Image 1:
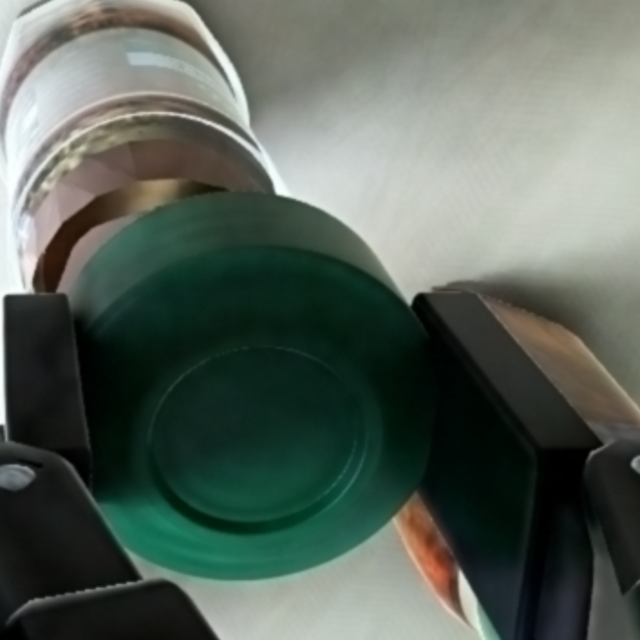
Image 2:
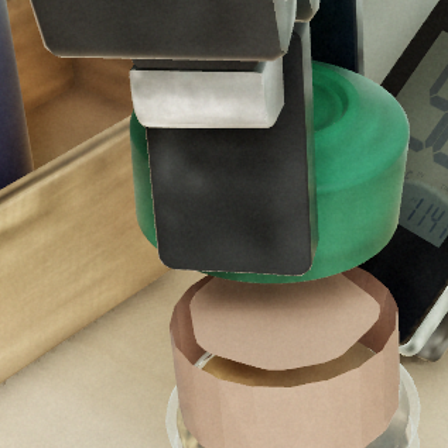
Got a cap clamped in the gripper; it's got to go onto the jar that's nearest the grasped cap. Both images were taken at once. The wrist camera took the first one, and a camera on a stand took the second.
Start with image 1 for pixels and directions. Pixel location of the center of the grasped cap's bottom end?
(227, 347)
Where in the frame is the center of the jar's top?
(165, 313)
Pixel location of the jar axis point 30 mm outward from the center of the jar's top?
(196, 428)
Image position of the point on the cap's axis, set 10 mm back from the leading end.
(241, 394)
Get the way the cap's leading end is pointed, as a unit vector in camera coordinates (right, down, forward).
[-0.02, -0.36, 0.93]
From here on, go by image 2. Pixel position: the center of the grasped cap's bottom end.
(267, 209)
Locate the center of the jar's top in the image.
(281, 310)
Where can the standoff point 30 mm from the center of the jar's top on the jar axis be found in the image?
(268, 142)
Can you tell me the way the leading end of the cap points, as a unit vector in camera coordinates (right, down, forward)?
[-0.01, 0.82, 0.57]
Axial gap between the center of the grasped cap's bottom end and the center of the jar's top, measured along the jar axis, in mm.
14.9 mm
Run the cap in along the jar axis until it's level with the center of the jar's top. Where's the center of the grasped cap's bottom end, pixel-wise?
(273, 289)
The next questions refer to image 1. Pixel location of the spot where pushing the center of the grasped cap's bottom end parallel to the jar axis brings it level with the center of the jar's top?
(210, 296)
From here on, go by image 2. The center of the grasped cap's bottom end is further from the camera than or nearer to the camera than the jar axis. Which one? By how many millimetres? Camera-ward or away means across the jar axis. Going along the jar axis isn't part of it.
5.9 mm further
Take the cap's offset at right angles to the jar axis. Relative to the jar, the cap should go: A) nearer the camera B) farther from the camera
A
